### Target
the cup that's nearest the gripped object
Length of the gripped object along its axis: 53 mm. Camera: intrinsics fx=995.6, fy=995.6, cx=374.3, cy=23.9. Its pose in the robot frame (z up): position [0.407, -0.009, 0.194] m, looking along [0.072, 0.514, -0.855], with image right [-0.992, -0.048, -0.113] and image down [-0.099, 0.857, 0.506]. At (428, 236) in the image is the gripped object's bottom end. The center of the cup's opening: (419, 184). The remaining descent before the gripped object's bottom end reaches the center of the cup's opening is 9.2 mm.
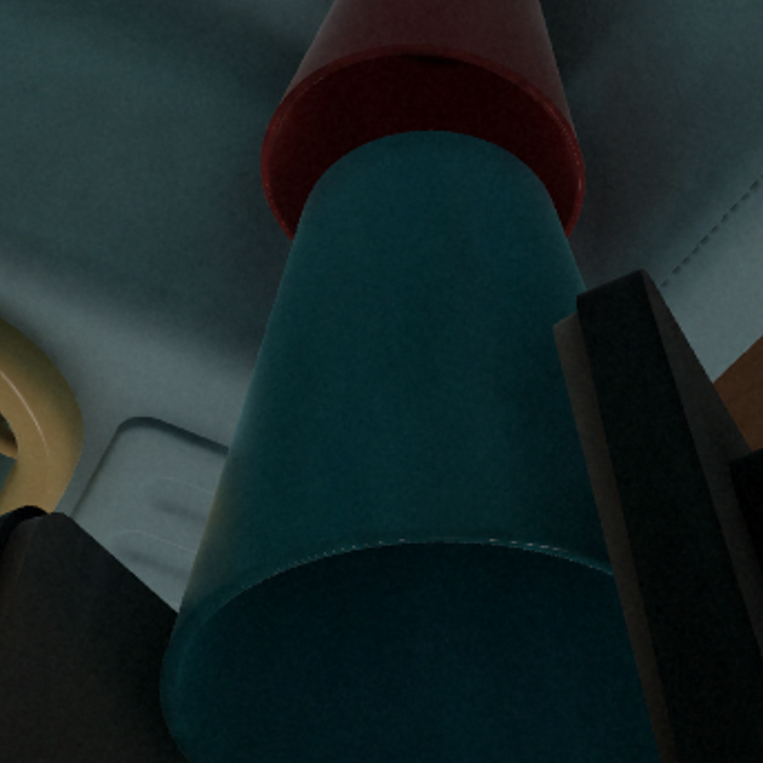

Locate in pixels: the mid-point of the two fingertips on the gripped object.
(382, 503)

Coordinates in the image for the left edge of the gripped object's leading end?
(298, 228)

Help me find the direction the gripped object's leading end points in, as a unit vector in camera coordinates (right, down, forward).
[0.03, -0.47, 0.88]

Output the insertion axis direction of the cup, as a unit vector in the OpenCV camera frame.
[0.11, -0.51, 0.85]

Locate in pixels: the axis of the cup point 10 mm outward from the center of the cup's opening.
(413, 238)

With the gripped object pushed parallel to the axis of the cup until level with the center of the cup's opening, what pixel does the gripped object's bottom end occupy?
(433, 187)

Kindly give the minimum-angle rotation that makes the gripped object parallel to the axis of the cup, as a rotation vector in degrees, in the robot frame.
[-3, 5, 0]

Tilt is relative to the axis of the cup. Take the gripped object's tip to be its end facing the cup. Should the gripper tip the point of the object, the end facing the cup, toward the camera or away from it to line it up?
Toward the camera

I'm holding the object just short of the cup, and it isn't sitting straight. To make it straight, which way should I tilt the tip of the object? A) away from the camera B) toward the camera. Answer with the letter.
B

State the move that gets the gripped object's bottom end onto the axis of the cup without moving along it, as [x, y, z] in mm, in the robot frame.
[1.7, -0.2, 0.0]

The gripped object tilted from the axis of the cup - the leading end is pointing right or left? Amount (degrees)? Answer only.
Left, 5°

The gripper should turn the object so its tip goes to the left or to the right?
So the tip goes to the right.

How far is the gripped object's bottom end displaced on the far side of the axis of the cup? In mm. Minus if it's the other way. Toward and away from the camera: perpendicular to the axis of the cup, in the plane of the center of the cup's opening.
0.1

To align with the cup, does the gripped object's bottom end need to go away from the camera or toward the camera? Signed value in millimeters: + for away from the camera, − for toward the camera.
-0.1

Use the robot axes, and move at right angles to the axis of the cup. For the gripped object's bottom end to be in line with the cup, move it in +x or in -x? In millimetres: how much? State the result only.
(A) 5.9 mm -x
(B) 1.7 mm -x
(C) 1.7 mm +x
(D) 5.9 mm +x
C

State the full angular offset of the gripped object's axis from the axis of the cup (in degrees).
6°
